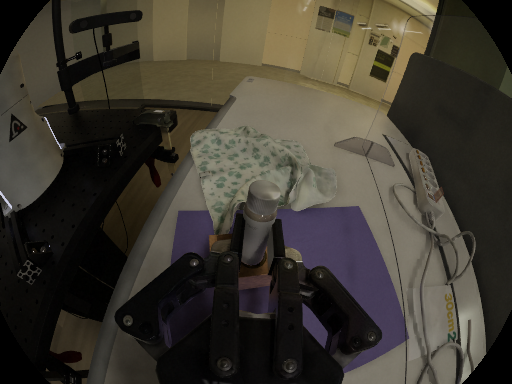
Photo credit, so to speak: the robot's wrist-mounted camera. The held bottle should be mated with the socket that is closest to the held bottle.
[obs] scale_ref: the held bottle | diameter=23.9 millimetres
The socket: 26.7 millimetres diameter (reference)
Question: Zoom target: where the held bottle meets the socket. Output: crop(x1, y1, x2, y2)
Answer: crop(180, 160, 320, 300)
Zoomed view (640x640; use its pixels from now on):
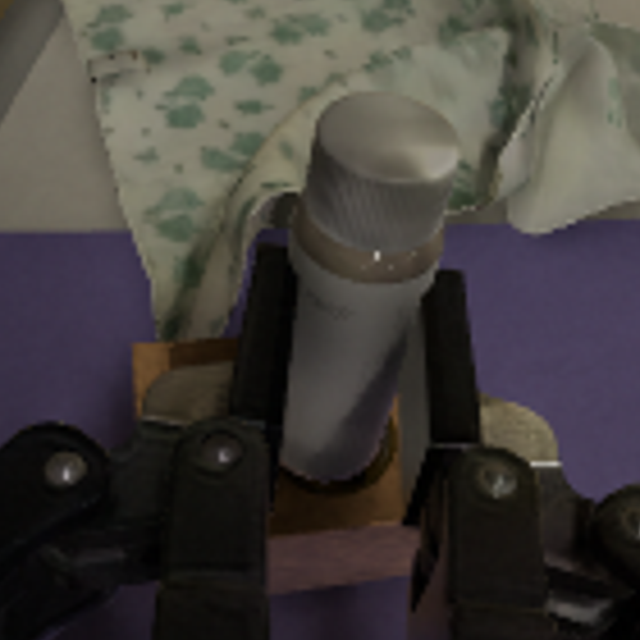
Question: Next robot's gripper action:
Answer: Swing the held bottle's upper end 9.1 degrees closer to the camera, pivoting on its lower end. Move the held bottle 2.1 mm right and 8.8 mm farther from the camera. Then push it straight in.
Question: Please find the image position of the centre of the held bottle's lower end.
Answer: (321, 434)
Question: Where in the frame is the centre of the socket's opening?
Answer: (331, 434)
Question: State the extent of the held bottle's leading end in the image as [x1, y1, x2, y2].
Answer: [263, 388, 378, 483]
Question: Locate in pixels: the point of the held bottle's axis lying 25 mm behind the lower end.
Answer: (338, 361)
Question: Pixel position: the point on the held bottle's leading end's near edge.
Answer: (308, 481)
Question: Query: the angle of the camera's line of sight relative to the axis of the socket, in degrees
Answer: 24.4
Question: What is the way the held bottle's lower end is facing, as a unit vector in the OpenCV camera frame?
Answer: [-0.14, 0.77, 0.62]
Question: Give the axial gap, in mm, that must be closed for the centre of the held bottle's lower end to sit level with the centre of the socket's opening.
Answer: Hard to tell at this size: about 4 to 25 mm. A closer look would help.
